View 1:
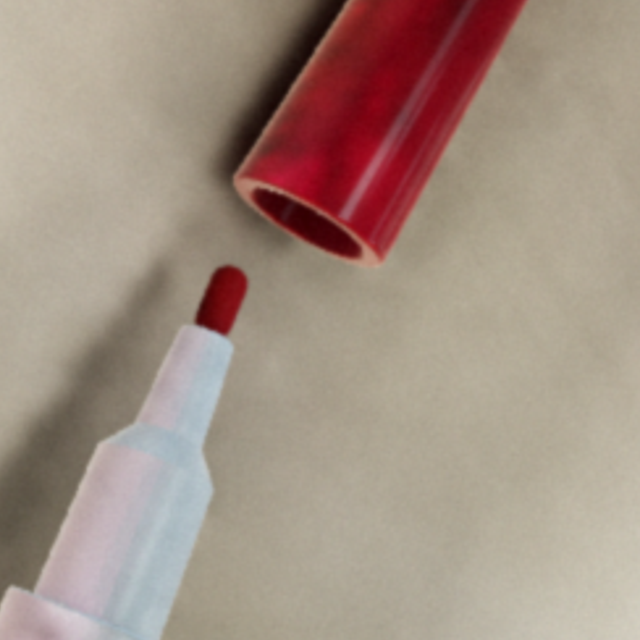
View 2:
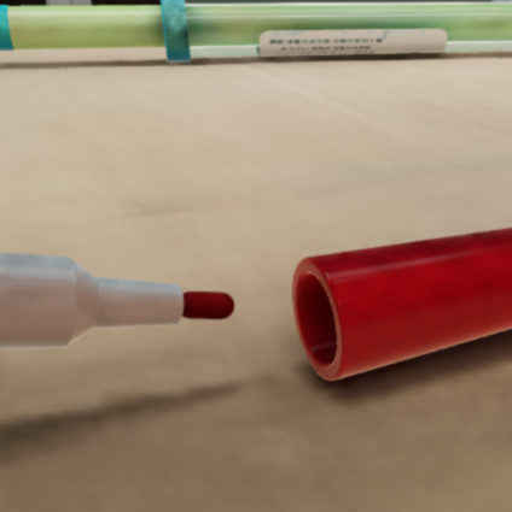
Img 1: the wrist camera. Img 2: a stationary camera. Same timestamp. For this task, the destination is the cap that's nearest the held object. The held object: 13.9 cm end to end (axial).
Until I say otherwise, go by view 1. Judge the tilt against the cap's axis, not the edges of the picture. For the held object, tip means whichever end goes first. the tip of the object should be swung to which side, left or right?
right

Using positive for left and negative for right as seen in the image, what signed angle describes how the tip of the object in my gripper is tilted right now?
9°

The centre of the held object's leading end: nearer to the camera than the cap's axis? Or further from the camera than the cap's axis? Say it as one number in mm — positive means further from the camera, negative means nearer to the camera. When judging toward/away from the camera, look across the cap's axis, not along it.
-6

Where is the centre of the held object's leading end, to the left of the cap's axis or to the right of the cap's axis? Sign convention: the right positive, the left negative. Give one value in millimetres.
-4

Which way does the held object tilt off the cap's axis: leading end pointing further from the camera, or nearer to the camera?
further
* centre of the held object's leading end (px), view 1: (235, 268)
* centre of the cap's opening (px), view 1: (306, 224)
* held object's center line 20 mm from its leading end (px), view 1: (155, 467)
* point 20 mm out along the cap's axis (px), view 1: (201, 399)
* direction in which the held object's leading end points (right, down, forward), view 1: [0.37, -0.90, 0.22]
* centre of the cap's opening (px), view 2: (316, 319)
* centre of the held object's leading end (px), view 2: (233, 305)
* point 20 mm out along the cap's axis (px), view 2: (157, 354)
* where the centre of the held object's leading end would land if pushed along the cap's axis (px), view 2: (294, 293)
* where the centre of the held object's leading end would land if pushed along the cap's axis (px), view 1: (281, 191)
